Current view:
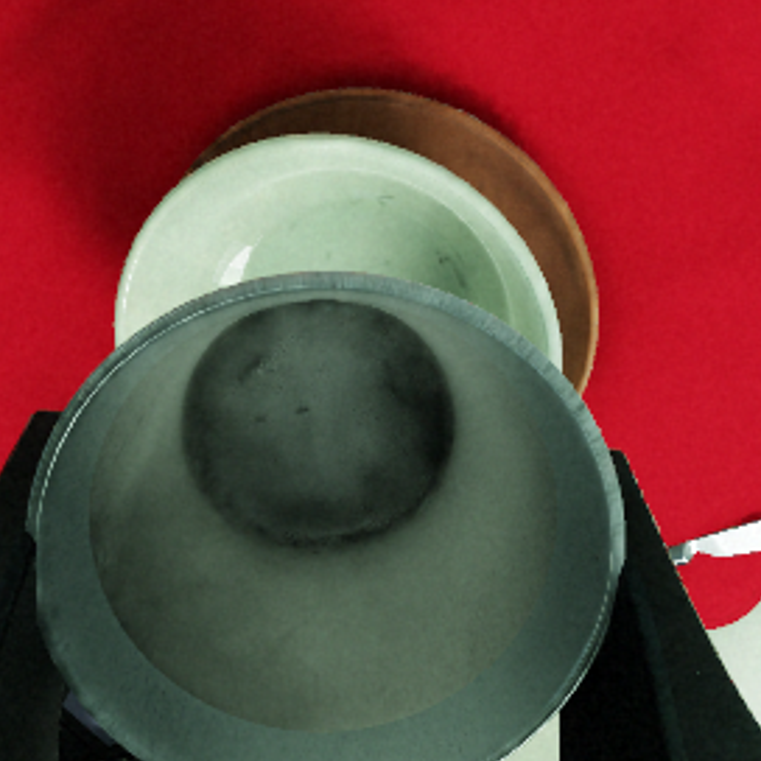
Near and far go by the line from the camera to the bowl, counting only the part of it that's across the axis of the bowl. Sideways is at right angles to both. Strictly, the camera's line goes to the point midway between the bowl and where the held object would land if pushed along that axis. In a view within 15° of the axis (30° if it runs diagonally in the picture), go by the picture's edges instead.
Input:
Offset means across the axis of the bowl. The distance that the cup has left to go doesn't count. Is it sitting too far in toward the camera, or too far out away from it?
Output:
Too far in toward the camera
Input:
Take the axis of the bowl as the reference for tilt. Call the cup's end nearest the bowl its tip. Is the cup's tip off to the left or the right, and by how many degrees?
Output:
The left, 7°
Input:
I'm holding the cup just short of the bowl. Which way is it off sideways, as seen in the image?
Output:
Right.
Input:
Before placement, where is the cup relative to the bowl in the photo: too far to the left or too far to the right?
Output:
It's too far to the right.
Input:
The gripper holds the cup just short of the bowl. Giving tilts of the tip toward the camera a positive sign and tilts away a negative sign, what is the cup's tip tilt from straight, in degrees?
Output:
-19°
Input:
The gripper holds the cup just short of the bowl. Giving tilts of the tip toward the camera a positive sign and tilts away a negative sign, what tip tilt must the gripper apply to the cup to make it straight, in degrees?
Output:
+19°
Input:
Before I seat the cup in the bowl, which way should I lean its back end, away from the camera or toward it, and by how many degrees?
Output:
Away from the camera, by 19 degrees.
